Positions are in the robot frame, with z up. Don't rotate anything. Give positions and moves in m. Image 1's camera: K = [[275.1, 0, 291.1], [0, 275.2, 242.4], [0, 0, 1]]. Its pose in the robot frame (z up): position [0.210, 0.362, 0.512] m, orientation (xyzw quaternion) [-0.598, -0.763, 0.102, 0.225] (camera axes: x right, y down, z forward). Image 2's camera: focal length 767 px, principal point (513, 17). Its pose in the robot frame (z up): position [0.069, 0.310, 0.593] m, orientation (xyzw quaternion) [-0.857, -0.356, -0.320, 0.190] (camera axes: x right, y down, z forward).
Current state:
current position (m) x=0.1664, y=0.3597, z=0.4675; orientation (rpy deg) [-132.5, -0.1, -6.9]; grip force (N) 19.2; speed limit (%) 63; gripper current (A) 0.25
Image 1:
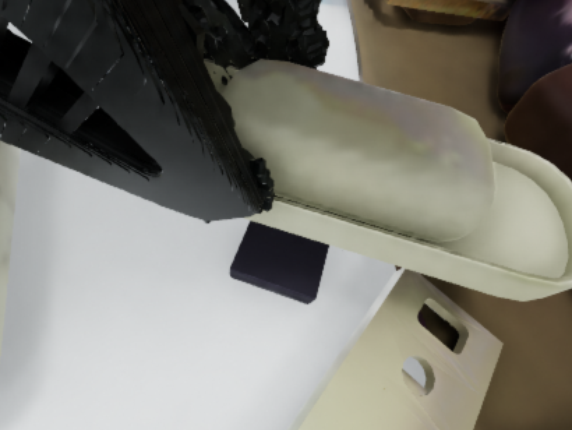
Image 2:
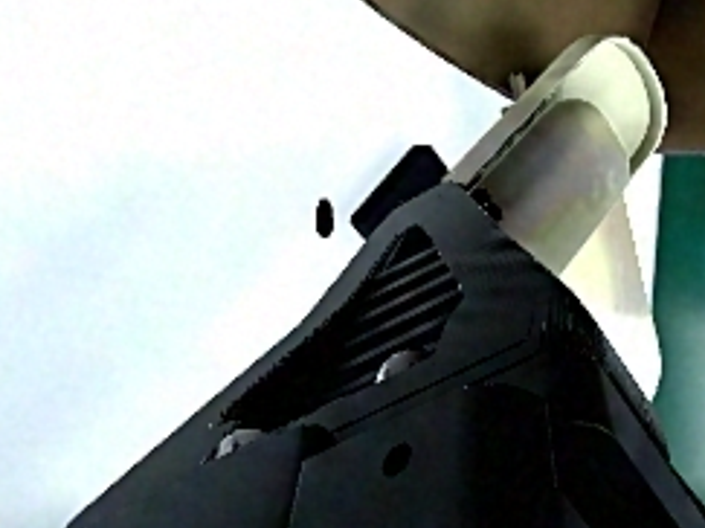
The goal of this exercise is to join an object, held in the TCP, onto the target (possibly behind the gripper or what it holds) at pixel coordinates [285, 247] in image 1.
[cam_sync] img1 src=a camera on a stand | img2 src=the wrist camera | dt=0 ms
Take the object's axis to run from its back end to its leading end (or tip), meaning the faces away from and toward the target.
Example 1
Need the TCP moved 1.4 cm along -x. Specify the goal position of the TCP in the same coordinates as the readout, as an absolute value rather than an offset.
x=0.1524, y=0.3597, z=0.4675
